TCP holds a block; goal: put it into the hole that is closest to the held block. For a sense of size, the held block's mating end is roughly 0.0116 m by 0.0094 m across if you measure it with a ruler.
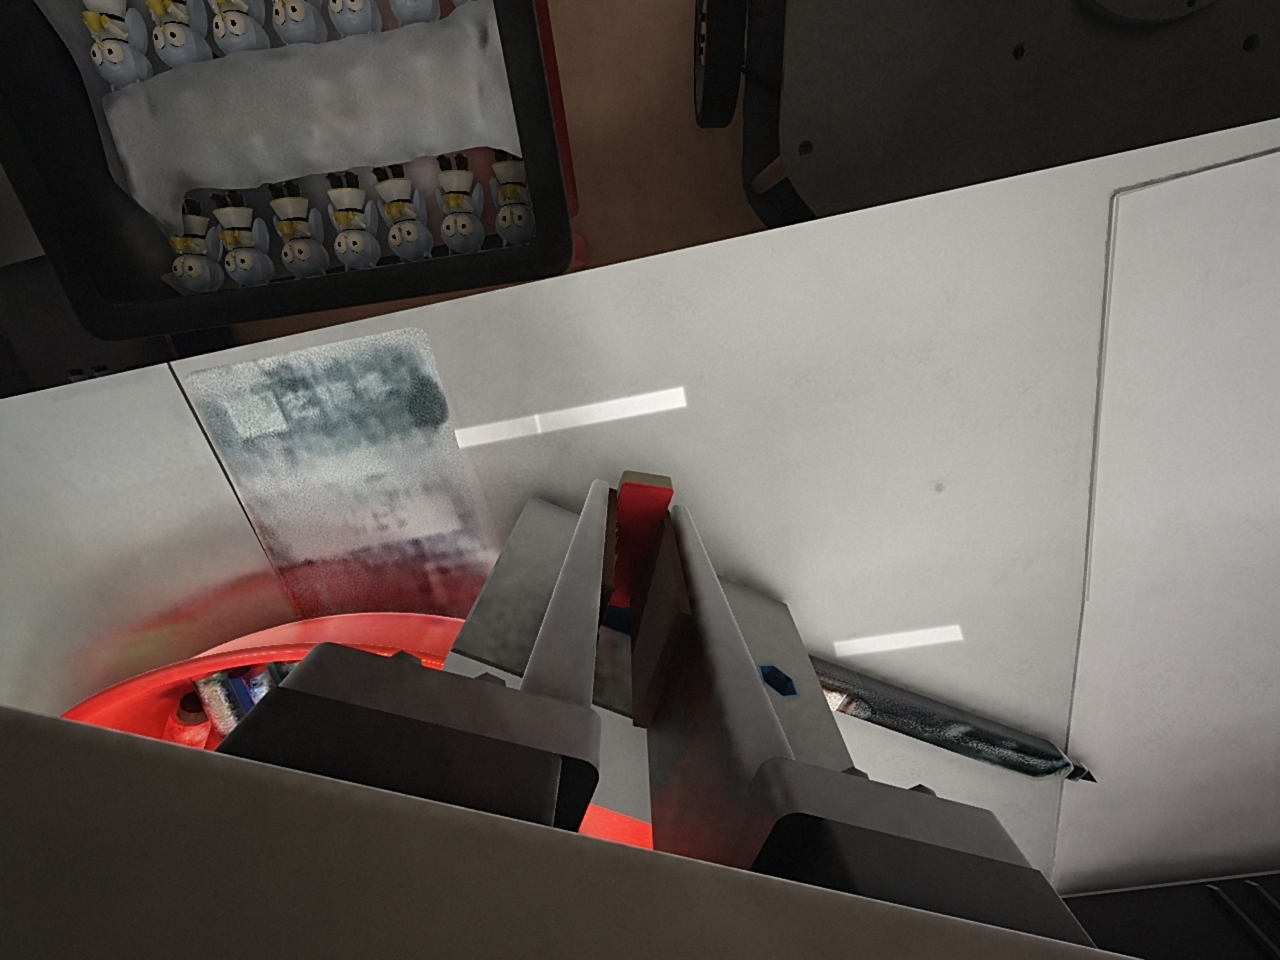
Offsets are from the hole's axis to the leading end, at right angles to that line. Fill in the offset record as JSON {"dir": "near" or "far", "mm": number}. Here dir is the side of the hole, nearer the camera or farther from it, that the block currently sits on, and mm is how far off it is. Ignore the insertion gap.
{"dir": "far", "mm": 1.8}
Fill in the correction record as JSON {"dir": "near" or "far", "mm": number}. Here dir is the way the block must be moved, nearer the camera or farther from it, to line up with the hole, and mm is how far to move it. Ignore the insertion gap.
{"dir": "near", "mm": 1.8}
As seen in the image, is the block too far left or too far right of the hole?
Too far left
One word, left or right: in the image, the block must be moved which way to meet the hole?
right
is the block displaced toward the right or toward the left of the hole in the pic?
toward the left
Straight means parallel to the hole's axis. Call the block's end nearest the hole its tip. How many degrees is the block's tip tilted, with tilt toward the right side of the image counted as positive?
7°
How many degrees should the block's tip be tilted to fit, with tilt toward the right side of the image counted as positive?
-7°
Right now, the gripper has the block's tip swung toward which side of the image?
Right
